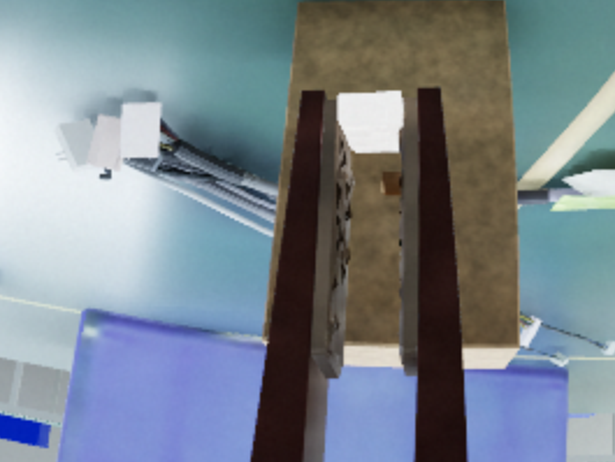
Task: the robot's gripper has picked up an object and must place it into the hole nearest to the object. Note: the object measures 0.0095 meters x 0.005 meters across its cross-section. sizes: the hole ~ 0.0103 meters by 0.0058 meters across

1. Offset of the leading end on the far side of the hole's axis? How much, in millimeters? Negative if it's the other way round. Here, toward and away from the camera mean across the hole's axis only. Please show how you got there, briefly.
Leading end at (377, 138), hole at (404, 183)
Gap along the axis ≈ 40.7 mm
Pushed straight in, it lands at (385, 218)
Its miss has a component of 33.7 px toward the camera
Scale that way ≈ 4.15 px/mm
Offset = 33.7 / 4.15 = 8.1 mm
So: -8.1

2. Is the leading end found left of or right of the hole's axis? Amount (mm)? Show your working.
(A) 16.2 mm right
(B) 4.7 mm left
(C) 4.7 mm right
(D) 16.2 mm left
Leading end at (377, 138), hole at (404, 183)
Gap along the axis ≈ 40.7 mm
Pushed straight in, it lands at (385, 218)
Its miss has a component of 20.8 px left
Scale that way ≈ 4.47 px/mm
Offset = 20.8 / 4.47 = 4.7 mm
So: B

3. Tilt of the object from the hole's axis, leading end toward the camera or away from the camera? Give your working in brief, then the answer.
If it were straight, the object would be seen about 26° from end-on
It's seen about 13° from end-on
Its back end leans 26 - 13 = 13° toward the camera, so its leading end points away from the camera
So: Away
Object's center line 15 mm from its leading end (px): (372, 116)
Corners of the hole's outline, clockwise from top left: (382, 171), (427, 172), (426, 195), (381, 195)
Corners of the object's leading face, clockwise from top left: (350, 125), (404, 123), (405, 151), (350, 153)
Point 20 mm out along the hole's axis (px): (403, 145)
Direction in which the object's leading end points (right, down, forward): [0.19, 0.33, 0.93]
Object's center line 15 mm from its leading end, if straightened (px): (373, 96)
